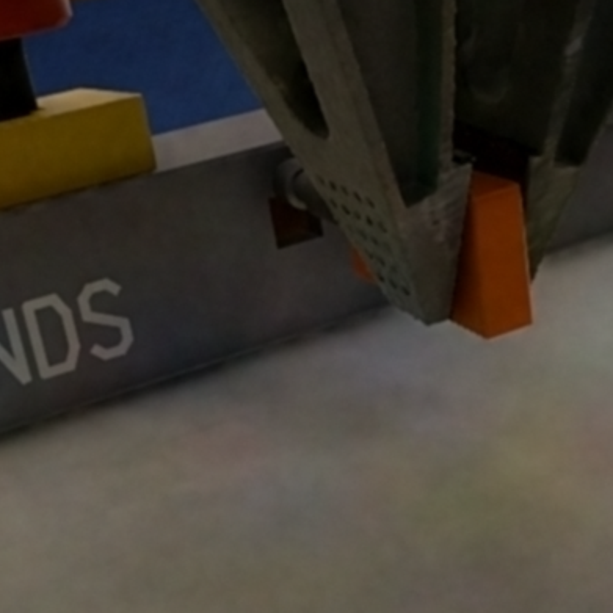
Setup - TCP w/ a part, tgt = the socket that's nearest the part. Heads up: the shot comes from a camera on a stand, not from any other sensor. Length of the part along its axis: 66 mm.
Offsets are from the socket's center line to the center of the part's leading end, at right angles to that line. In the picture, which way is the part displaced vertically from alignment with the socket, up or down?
Up

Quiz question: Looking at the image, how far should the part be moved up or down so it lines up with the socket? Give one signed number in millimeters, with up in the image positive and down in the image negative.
-6.1 mm

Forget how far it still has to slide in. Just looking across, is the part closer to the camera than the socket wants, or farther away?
closer

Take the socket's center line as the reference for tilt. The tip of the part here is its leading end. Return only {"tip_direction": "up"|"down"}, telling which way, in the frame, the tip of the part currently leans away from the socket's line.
{"tip_direction": "up"}
